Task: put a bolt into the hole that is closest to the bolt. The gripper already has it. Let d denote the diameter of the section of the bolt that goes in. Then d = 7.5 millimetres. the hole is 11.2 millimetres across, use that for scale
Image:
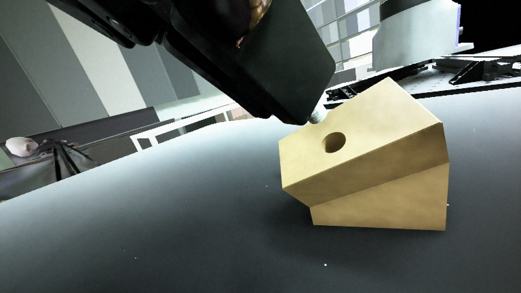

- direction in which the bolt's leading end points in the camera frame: [0.67, 0.50, 0.55]
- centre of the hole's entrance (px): (332, 142)
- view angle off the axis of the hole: 43°
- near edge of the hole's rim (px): (339, 150)
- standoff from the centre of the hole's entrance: 18.0 mm

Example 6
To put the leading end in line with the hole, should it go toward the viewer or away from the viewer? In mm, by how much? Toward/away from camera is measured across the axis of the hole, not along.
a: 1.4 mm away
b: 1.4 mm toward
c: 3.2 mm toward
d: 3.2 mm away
a

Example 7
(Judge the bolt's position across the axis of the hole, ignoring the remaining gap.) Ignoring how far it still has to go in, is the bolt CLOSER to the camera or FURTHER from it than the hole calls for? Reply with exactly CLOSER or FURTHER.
CLOSER
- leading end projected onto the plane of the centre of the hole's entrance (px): (337, 141)
